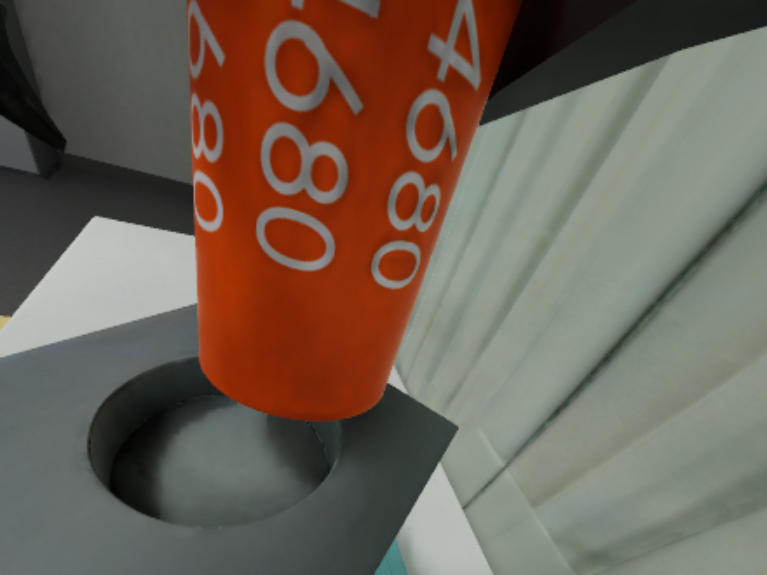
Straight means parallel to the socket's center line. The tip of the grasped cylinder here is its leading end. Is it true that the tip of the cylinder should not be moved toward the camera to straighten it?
Yes

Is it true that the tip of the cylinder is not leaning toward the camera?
No

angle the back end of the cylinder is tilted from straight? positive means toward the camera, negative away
-8°

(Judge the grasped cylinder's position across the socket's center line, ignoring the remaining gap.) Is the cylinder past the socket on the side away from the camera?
Yes

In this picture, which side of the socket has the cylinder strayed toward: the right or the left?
It has strayed toward the right.

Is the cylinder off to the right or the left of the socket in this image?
The right

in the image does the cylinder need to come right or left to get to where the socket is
left
